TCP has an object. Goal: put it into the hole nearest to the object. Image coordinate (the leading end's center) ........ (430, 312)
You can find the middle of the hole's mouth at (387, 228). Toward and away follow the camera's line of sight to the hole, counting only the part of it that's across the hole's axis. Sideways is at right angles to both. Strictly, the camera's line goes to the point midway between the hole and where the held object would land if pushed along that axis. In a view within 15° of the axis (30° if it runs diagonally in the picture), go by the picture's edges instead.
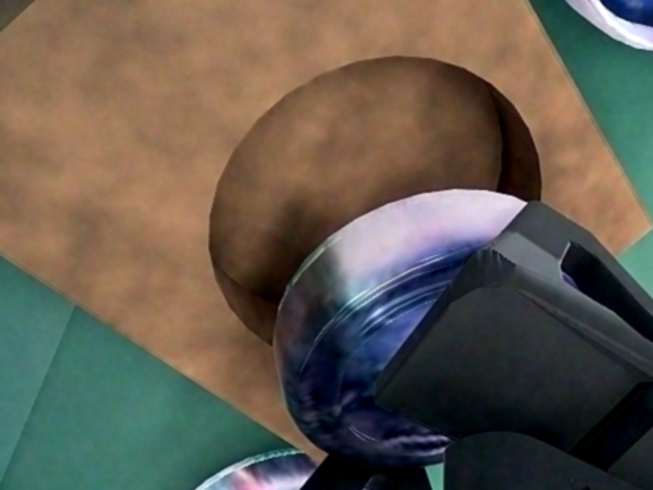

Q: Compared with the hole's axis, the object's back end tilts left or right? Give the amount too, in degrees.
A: Left, 8°
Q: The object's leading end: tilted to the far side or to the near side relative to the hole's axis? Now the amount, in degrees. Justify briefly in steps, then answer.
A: Leading end at (430, 312)
10 mm back along its center line: (444, 348)
If it were straight, that would be at (448, 341)
The difference has a component of 4.1 px to the far side
At about 3.67 px/mm, that's 4.1 / 3.67 = 1.1 mm
Its back end leans asin(1.1 / 10) = 6° that way, so its leading end points to the near side
Answer: Near side, 6°
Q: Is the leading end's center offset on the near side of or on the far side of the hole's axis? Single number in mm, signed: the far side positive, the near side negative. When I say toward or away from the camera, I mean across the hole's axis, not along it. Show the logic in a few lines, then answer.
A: Leading end at (430, 312), hole at (387, 228)
Gap along the axis ≈ 8.4 mm
Pushed straight in, it lands at (416, 289)
Its miss has a component of 66.4 px to the far side
Scale that way ≈ 3.95 px/mm
Offset = 66.4 / 3.95 = 16.8 mm
Answer: 16.8
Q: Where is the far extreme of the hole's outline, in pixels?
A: (454, 334)
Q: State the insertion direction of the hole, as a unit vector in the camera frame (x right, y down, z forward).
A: [-0.41, -0.61, 0.68]
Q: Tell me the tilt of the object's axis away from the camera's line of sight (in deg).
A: 49°
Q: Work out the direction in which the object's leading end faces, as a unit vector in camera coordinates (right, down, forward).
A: [-0.32, -0.74, 0.59]
